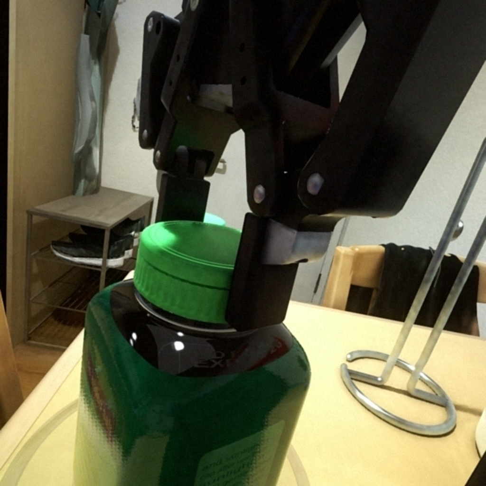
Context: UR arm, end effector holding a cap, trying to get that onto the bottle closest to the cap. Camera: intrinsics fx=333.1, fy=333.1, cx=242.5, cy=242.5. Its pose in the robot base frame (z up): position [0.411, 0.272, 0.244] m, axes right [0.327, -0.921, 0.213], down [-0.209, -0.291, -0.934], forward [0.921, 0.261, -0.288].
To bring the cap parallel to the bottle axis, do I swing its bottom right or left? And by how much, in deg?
0 degrees

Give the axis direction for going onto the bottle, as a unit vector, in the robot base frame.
[0.00, 0.00, -1.00]

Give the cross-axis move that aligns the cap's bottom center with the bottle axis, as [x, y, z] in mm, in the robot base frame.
[-0.8, 0.7, 0.0]

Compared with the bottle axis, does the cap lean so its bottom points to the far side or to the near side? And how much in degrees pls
0 degrees
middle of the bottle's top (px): (204, 287)
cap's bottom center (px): (207, 284)
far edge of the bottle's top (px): (210, 263)
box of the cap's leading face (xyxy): [133, 256, 277, 324]
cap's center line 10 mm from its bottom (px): (212, 261)
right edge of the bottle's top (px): (271, 300)
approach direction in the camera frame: [-0.21, 0.93, 0.29]
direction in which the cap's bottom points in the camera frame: [-0.21, 0.93, 0.29]
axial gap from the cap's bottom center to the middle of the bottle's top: 1.6 mm
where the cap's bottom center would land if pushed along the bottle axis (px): (207, 287)
